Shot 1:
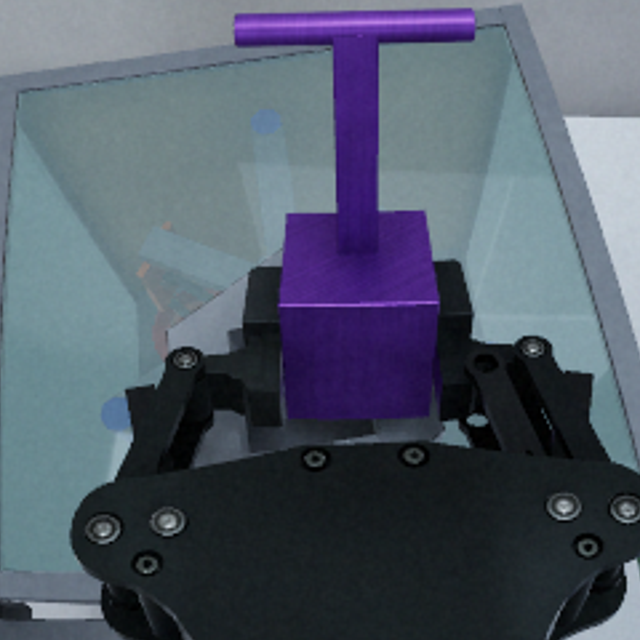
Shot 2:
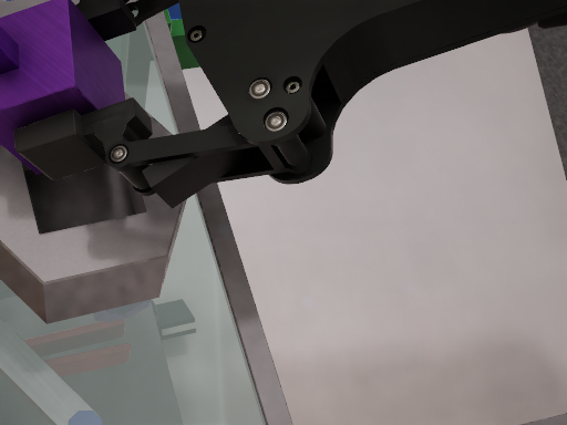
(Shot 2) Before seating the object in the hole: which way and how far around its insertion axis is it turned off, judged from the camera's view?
clockwise 9°

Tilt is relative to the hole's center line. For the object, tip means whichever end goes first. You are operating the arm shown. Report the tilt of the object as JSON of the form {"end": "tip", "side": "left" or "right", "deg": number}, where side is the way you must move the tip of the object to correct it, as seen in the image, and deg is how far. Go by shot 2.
{"end": "tip", "side": "left", "deg": 27}

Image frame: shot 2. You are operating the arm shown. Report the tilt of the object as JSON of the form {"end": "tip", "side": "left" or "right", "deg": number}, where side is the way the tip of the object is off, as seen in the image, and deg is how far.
{"end": "tip", "side": "right", "deg": 27}

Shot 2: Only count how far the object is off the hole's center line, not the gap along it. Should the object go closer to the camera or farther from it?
Closer

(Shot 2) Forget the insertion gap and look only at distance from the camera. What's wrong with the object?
Too far from the camera.
